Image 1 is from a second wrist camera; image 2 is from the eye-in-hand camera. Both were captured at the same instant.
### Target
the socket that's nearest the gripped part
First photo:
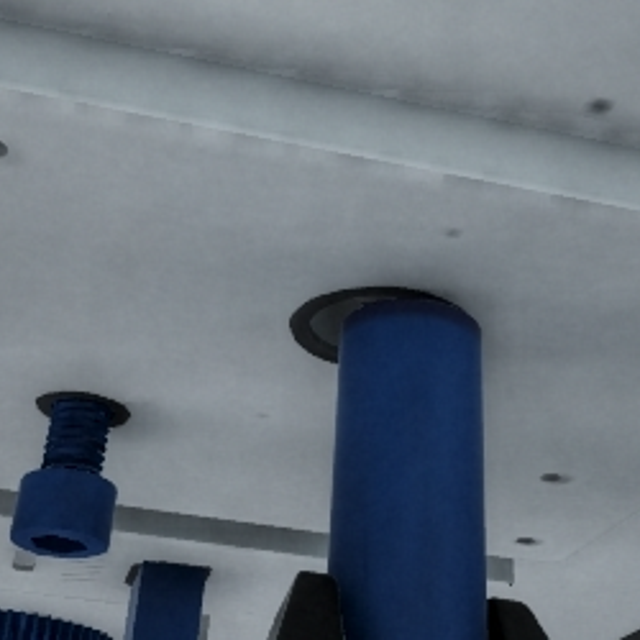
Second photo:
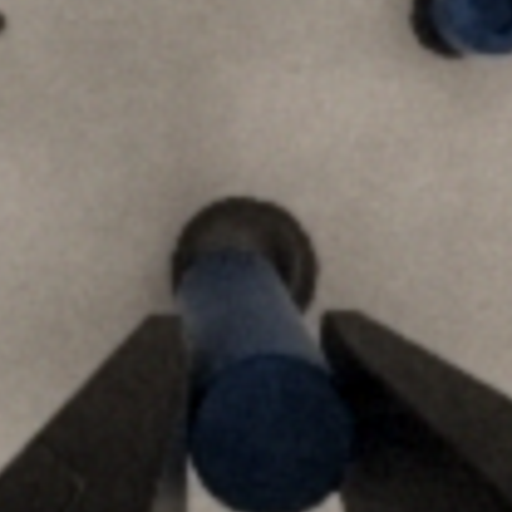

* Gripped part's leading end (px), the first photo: [410, 329]
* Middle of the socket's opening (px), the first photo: [382, 331]
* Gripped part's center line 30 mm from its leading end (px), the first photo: [405, 597]
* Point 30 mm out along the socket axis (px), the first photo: [372, 592]
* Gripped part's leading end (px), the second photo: [230, 301]
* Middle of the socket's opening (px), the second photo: [244, 271]
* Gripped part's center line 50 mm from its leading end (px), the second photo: [272, 436]
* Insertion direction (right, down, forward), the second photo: [-0.02, 0.01, 1.00]
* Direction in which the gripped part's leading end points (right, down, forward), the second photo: [-0.02, 0.00, 1.00]
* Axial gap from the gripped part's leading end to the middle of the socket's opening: 1.2 mm
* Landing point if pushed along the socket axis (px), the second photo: [230, 299]
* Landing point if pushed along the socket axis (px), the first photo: [411, 319]

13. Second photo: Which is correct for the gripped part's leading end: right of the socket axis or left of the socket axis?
Left

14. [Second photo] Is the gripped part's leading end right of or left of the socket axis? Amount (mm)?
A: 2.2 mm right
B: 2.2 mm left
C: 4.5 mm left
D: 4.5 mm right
B

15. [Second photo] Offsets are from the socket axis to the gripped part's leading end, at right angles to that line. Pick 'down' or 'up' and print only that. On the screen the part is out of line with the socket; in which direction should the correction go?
up

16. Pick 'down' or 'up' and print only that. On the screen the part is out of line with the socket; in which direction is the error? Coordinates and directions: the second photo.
down

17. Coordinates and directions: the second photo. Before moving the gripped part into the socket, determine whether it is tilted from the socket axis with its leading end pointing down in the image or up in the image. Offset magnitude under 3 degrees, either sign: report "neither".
neither
